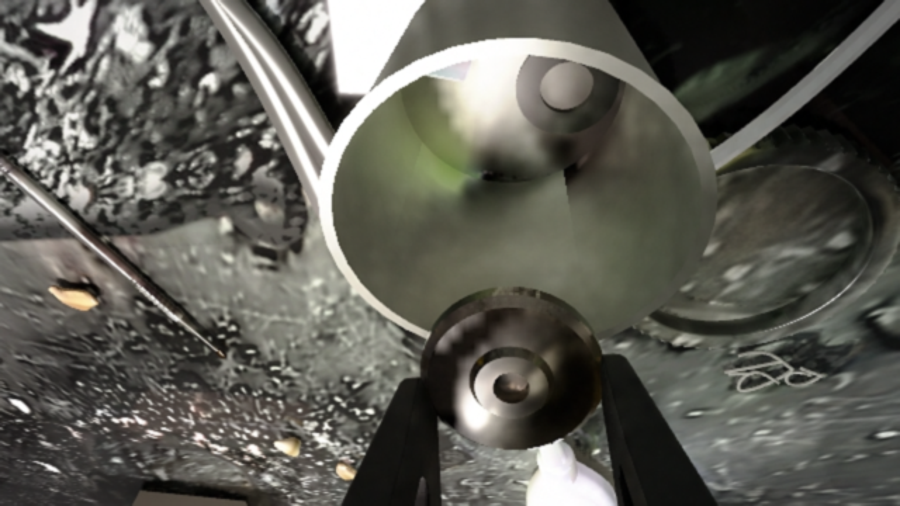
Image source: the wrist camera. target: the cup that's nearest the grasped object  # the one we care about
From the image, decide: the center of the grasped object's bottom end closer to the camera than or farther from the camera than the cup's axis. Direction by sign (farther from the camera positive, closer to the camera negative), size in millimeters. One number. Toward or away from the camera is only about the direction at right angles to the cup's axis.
23.5
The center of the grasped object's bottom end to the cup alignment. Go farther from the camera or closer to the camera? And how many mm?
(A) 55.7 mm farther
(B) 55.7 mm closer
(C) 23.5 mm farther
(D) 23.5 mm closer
D
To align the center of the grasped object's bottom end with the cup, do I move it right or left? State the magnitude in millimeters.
0.3 mm left
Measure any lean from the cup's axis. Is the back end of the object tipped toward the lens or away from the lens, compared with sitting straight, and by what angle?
Toward the lens, 19°
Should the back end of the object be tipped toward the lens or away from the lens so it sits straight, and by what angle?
Away from the lens, 19°
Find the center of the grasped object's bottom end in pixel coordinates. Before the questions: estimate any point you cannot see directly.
[511, 364]
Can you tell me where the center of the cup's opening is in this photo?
[509, 234]
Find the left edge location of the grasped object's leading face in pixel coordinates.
[423, 361]
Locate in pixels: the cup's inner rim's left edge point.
[335, 234]
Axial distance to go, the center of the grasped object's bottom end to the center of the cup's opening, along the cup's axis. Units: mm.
7.0 mm
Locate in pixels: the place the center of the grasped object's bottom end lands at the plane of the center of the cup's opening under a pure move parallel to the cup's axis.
[511, 333]
